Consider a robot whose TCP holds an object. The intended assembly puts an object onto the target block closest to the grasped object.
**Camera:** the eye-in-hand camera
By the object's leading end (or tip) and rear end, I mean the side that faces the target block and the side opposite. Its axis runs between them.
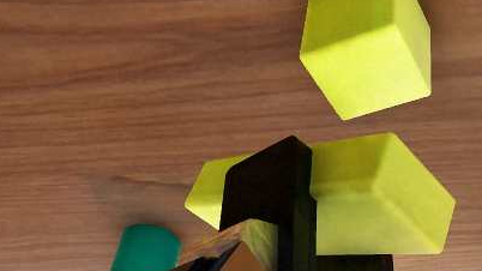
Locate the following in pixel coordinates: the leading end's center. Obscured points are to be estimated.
x=323, y=178
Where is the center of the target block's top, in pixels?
x=366, y=78
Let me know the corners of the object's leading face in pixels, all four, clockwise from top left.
x=204, y=159, x=393, y=128, x=458, y=199, x=274, y=212
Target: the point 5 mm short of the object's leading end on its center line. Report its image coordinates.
x=317, y=195
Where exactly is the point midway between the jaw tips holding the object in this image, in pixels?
x=312, y=193
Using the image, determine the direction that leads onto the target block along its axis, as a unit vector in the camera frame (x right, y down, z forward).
[0.08, -0.79, 0.61]
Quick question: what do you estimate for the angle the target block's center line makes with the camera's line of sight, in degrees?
44°
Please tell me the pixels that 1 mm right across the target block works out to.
3.6
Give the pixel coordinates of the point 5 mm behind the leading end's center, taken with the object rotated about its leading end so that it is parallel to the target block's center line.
x=321, y=194
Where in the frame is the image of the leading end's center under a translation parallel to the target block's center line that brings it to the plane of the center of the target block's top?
x=335, y=77
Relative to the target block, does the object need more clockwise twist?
Yes.
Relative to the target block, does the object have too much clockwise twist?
No.
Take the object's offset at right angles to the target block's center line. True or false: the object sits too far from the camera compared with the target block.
True
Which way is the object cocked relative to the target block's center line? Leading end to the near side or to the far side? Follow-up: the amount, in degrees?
near side, 9°
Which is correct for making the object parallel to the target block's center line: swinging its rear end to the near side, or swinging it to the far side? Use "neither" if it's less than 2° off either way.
near side
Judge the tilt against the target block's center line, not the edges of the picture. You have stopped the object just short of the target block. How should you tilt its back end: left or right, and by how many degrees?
Right, 11°
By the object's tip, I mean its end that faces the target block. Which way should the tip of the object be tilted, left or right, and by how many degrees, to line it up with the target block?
Left, 11 degrees
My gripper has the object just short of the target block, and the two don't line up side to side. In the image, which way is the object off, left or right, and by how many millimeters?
Left, 8.7 mm
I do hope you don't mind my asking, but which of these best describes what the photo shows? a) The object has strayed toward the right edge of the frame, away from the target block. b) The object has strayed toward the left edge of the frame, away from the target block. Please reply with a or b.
b
